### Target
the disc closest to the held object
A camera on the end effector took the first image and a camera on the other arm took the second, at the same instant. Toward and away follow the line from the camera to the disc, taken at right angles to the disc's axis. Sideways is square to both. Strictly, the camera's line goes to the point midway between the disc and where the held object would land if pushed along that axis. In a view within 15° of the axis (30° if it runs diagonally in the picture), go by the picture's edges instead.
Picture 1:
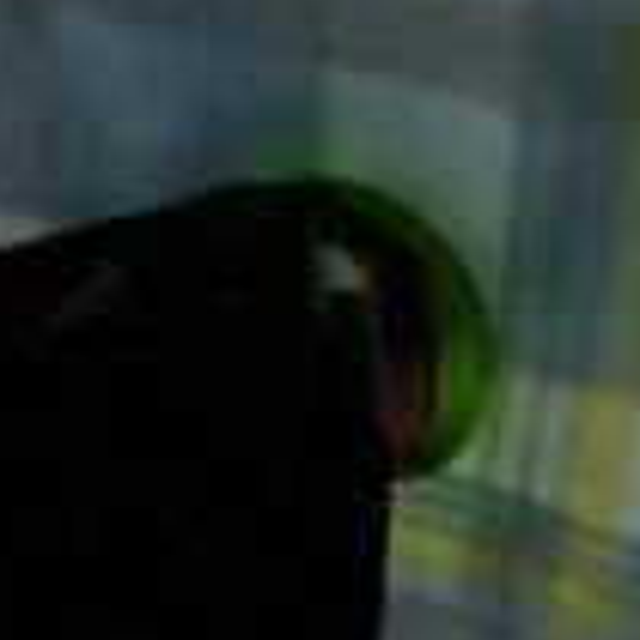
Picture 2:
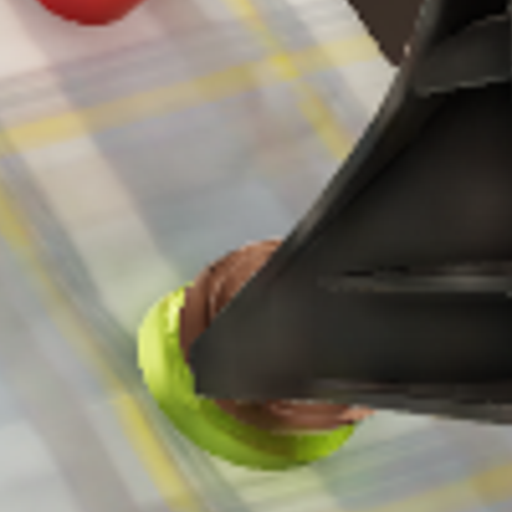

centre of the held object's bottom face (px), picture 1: [280, 347]
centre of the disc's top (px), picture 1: [315, 348]
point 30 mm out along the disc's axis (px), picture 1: [196, 453]
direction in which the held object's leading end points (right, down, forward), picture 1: [0.36, -0.49, 0.80]
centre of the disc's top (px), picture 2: [260, 364]
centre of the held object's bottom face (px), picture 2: [278, 341]
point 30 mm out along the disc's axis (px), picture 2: [400, 289]
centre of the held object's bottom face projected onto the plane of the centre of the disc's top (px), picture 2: [259, 352]
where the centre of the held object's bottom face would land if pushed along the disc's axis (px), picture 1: [296, 333]
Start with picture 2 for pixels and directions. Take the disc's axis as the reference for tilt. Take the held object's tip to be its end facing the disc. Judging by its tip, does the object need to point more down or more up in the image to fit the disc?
down
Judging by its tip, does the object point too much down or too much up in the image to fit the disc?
up
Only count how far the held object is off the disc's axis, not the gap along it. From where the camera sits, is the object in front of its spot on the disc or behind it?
behind
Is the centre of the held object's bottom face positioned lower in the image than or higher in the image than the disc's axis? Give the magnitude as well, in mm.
higher, 2.4 mm
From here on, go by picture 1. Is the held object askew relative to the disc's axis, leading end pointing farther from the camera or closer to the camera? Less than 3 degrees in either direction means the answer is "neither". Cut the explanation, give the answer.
farther
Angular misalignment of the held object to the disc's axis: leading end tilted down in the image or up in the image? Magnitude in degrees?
up, 7 degrees
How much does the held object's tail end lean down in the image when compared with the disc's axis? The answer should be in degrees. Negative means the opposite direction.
+7
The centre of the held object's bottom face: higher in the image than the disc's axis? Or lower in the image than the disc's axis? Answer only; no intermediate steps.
higher
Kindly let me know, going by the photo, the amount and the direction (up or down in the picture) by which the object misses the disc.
Up, 3.0 mm
